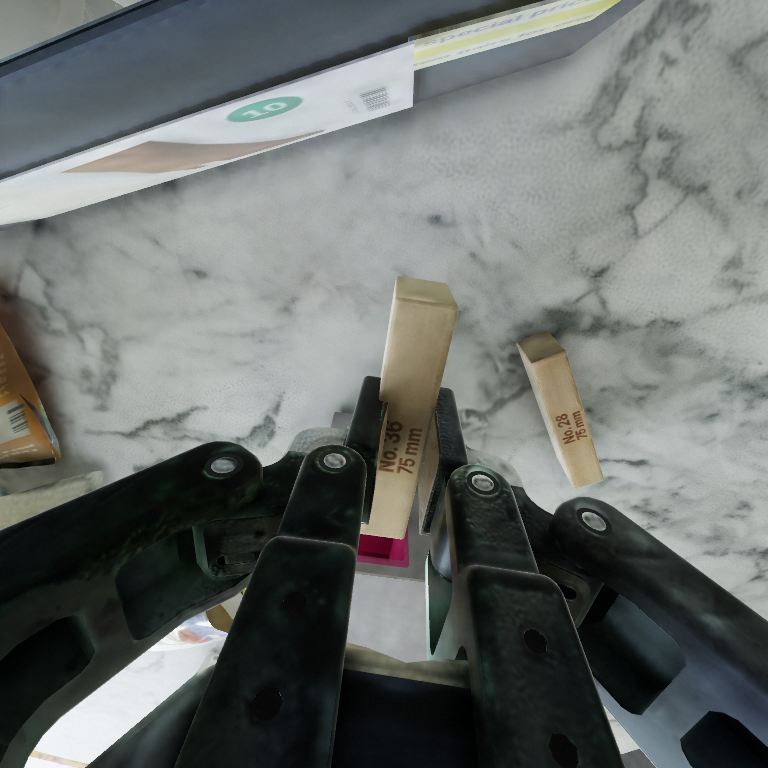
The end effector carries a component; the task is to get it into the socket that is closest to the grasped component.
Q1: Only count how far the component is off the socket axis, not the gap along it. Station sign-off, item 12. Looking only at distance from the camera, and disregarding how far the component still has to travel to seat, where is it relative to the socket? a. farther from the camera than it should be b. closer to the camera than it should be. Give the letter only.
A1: b

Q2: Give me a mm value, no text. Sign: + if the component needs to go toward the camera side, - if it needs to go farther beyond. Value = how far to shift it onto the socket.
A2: -5.3
